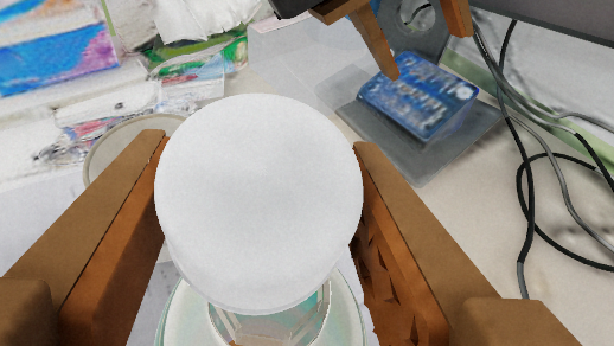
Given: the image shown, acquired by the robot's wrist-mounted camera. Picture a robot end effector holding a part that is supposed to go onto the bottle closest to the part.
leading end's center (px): (256, 212)
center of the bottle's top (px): (270, 266)
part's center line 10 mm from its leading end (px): (259, 187)

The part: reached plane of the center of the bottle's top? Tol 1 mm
no
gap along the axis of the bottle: 15.6 mm
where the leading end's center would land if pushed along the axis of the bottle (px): (254, 253)

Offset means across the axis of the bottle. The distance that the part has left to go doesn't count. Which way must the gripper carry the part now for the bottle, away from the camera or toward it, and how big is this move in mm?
Toward the camera, 2.4 mm.

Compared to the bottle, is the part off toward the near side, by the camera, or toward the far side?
Toward the far side, 2.4 mm.

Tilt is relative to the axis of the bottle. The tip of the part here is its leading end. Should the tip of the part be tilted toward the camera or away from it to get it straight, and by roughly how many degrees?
Toward the camera, 9°

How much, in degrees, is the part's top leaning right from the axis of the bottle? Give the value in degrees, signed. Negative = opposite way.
2

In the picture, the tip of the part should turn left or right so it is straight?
right

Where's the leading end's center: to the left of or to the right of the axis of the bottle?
left

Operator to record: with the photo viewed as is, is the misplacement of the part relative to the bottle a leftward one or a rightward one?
Leftward
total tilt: 10°
